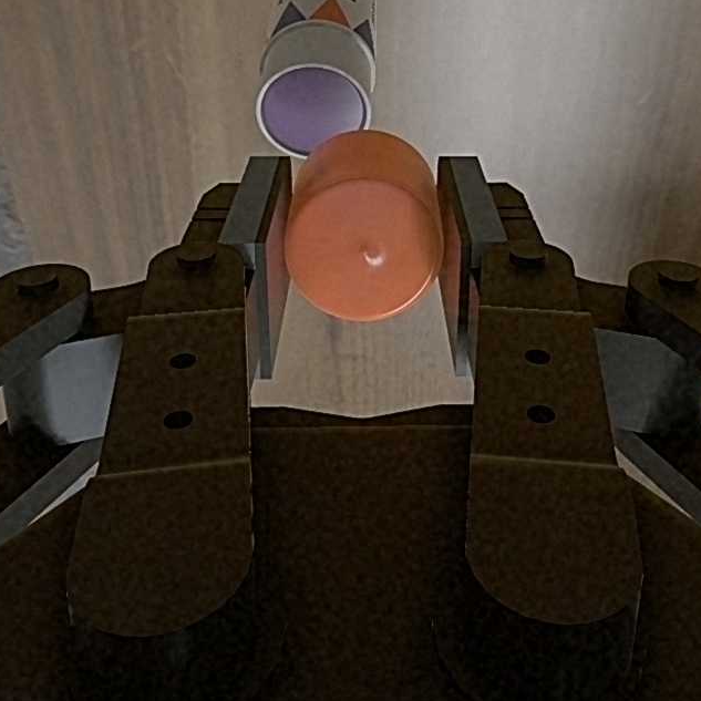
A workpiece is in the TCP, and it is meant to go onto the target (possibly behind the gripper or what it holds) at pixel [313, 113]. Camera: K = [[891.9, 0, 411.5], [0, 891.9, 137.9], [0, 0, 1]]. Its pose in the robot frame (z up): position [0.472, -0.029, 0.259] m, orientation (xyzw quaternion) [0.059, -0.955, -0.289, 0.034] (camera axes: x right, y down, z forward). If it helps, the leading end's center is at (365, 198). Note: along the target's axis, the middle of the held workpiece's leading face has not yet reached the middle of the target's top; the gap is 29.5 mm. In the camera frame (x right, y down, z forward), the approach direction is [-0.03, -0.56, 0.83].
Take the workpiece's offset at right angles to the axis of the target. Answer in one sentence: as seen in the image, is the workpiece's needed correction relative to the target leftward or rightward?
Its needed correction is leftward.
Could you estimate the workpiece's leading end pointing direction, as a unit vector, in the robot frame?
[-0.03, 0.29, -0.96]
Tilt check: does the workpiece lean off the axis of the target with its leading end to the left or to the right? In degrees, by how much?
1 degree right
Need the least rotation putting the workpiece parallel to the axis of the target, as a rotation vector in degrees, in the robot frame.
[-17, -2, 0]
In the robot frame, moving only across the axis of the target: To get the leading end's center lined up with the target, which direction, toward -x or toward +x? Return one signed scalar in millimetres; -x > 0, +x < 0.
-11.5
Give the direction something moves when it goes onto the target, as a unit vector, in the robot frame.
[0.00, 0.00, -1.00]
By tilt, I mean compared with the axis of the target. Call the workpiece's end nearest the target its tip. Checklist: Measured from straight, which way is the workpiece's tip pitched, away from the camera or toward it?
The tip is pitched 17° away from the camera.
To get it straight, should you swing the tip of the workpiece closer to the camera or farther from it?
closer
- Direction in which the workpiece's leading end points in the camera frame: [-0.04, -0.29, 0.96]
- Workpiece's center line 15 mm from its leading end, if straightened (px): (364, 250)
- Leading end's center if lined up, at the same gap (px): (304, 196)
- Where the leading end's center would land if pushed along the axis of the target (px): (367, 114)
